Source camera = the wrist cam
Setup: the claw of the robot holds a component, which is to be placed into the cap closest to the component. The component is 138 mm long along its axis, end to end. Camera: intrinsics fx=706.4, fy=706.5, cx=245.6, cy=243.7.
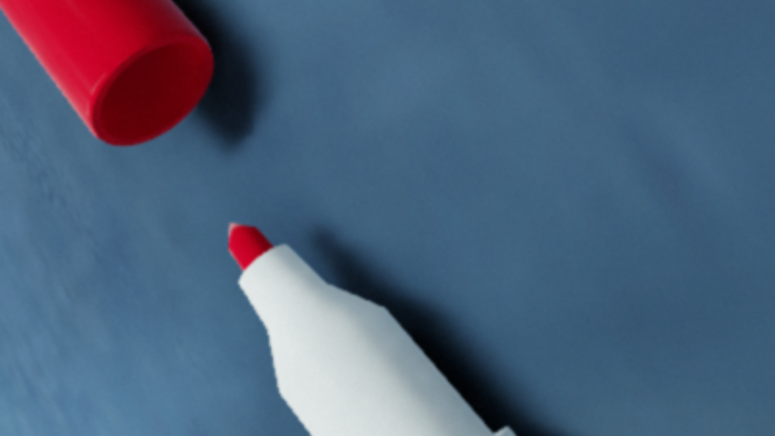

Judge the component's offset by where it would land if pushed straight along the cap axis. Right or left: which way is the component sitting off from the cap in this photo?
left
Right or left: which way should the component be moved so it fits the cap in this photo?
right
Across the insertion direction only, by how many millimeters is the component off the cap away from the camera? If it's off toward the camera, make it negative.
+4.2 mm
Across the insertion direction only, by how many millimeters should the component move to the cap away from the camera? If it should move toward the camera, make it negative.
-4.2 mm
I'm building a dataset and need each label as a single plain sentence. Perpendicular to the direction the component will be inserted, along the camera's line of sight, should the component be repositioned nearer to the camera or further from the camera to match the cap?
It should be repositioned nearer to the camera.
